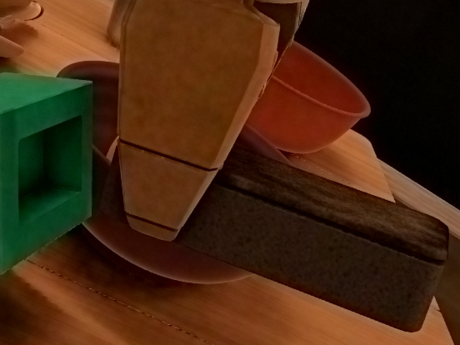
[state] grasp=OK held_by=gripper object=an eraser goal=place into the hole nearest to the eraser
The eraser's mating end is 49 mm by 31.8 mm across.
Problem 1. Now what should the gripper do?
Swing the eraser's back end 13° up in the image and 7° closer to the camera, pivoting on its leading end. Roll it 4° counterclockwise, as seen from its back end. Move the eraser 6 mm down in the image and 13 mm closer to the camera. Then slide it straight in.
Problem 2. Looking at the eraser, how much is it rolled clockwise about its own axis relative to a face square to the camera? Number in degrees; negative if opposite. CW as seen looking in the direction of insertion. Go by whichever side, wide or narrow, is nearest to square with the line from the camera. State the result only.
-17
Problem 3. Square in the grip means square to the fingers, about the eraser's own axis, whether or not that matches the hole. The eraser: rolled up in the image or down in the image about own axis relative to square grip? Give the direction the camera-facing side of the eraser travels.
Up
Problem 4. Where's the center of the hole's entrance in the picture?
[52, 167]
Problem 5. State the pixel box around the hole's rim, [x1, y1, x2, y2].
[17, 114, 82, 228]
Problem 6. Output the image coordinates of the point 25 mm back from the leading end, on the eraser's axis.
[183, 182]
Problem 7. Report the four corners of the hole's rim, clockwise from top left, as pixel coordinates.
[17, 140], [82, 114], [81, 191], [18, 228]
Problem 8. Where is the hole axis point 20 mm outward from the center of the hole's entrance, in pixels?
[98, 174]
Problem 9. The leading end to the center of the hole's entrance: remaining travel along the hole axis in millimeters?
25 mm
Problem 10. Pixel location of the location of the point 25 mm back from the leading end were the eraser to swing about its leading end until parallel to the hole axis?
[185, 168]
